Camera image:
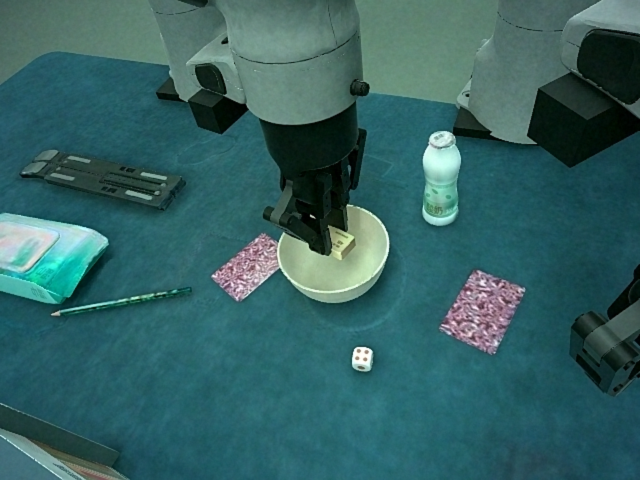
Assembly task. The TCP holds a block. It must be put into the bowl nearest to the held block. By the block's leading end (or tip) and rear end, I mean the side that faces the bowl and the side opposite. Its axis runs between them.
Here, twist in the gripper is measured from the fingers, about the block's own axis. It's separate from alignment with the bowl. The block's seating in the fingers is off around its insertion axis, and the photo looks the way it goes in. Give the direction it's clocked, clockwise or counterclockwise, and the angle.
clockwise, 7°
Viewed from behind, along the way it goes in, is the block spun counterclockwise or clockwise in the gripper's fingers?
clockwise
